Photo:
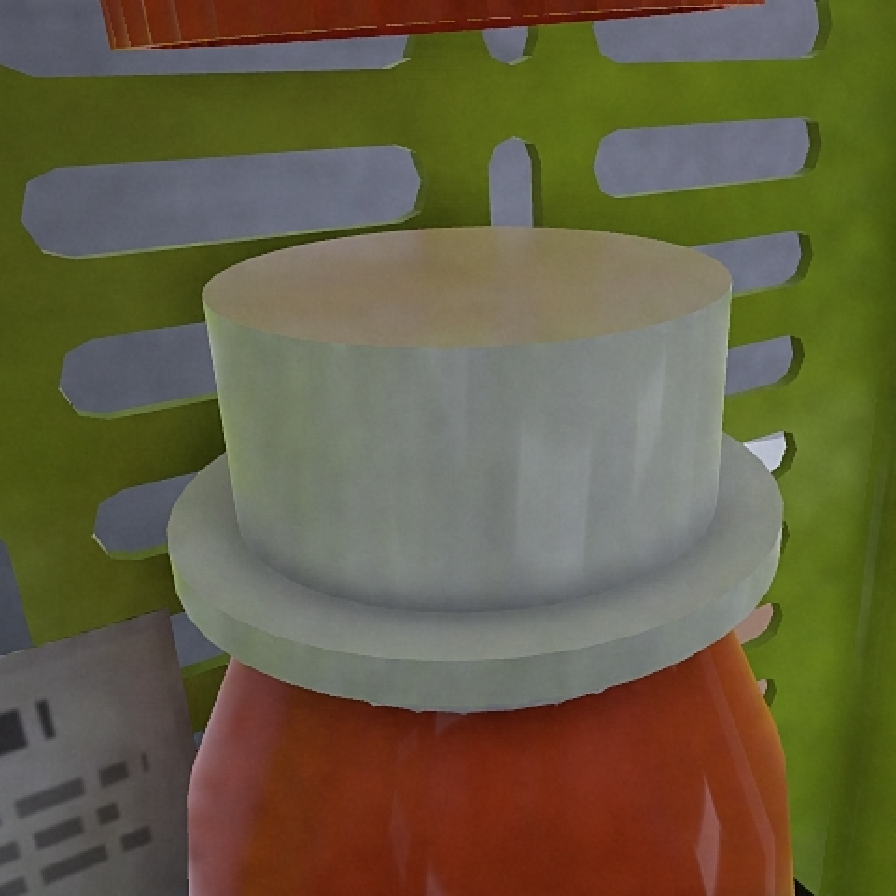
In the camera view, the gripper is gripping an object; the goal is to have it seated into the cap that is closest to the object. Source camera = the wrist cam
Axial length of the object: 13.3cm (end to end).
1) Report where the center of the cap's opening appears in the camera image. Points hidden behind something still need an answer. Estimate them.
[444, 28]

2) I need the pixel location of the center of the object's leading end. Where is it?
[471, 272]

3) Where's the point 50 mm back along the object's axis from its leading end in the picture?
[495, 840]

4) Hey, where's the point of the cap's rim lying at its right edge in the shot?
[724, 8]

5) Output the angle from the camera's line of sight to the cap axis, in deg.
89°

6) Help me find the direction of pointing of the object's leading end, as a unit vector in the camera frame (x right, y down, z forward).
[-0.01, -0.92, -0.39]

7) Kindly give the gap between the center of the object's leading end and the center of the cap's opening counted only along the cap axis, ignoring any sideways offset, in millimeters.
14.9 mm

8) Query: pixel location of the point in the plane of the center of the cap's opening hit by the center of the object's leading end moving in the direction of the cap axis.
[447, 27]

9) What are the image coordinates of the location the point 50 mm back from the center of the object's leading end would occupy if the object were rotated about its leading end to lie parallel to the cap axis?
[525, 837]
